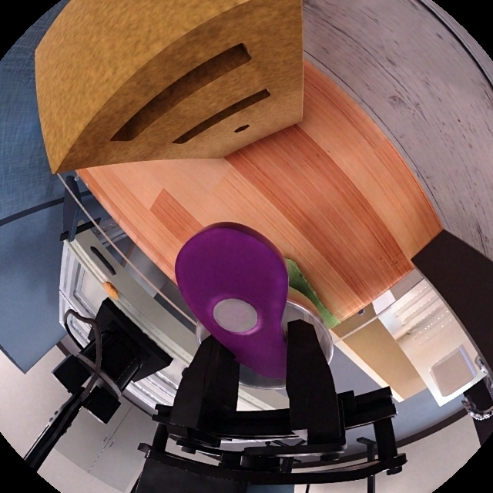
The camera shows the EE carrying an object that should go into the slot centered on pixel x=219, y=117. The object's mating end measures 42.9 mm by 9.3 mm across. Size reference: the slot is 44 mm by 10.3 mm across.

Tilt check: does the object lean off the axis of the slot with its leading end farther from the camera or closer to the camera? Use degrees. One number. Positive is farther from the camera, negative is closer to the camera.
-3
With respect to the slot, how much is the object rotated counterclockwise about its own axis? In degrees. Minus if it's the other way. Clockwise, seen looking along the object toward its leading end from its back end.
-6
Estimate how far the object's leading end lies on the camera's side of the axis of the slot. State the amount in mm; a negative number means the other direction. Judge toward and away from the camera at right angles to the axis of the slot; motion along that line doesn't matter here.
9.8
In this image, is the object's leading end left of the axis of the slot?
Yes
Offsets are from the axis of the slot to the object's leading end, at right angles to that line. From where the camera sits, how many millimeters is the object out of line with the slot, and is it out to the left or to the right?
22.6 mm, to the left
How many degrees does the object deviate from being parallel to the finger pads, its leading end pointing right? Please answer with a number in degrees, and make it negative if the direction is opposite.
-1
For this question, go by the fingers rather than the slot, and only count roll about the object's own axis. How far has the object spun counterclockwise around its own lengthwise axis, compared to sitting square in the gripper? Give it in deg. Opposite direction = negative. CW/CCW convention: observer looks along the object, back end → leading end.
-3
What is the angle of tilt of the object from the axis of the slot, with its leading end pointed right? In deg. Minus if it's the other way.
1
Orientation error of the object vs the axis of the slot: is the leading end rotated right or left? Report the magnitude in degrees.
1 degree right
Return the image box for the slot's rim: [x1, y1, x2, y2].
[170, 87, 271, 144]
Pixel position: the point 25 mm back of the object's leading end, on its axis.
(234, 286)
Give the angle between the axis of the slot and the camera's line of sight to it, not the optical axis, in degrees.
70
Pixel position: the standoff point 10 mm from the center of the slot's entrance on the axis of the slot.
(229, 137)
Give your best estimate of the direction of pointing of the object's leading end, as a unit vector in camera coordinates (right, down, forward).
[-0.40, -0.87, -0.30]
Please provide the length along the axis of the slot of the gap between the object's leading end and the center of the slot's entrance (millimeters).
37.5
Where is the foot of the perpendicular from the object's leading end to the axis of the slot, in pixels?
(258, 199)
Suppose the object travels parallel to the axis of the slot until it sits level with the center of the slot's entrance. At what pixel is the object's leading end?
(160, 135)
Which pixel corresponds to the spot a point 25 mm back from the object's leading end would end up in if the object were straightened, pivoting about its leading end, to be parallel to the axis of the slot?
(235, 287)
